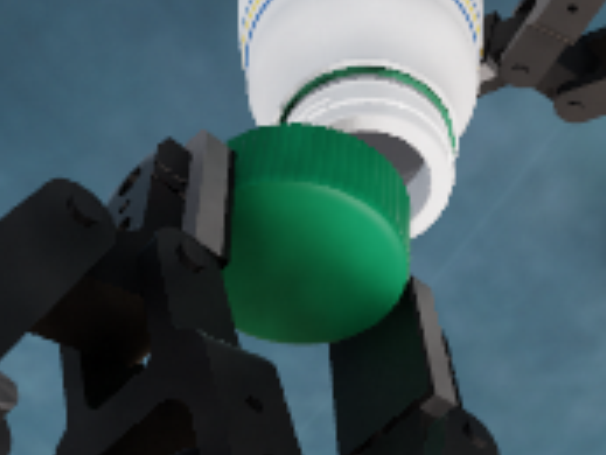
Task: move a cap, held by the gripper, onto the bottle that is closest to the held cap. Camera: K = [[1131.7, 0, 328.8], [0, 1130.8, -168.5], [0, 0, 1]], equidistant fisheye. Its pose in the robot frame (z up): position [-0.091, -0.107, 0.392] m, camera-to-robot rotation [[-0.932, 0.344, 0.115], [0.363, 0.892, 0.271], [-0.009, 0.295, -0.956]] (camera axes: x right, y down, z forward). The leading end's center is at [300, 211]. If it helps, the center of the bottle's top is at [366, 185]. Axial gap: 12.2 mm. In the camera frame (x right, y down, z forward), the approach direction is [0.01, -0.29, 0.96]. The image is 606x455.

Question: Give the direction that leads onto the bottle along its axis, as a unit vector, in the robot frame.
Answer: [0.00, 0.00, -1.00]
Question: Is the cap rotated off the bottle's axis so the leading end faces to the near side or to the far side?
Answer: Near side
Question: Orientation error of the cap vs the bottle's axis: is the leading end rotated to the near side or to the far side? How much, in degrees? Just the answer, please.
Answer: Near side, 3°
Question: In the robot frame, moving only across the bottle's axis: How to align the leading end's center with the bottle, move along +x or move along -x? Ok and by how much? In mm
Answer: -x, 11.0 mm
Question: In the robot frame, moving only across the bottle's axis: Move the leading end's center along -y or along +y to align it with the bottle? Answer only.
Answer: +y
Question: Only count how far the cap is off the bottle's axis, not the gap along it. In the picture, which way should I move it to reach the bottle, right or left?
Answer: right
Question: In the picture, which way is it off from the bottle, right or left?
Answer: left
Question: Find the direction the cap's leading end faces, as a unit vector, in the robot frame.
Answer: [-0.06, -0.03, -1.00]
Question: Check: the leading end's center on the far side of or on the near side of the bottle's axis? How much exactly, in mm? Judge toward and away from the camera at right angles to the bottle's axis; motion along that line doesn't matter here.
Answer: Near side, 2.3 mm
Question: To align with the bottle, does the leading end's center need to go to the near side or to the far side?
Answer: Far side
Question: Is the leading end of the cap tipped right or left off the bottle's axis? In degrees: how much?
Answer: Right, 2°
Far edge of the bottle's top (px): [364, 252]
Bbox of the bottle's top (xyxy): [281, 113, 452, 251]
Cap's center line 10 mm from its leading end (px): [296, 245]
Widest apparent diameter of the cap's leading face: 221 px
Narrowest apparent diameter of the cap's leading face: 167 px
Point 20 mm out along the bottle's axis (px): [368, 246]
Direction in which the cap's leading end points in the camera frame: [0.05, -0.34, 0.94]
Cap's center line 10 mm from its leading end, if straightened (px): [298, 243]
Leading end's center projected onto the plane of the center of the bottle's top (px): [302, 175]
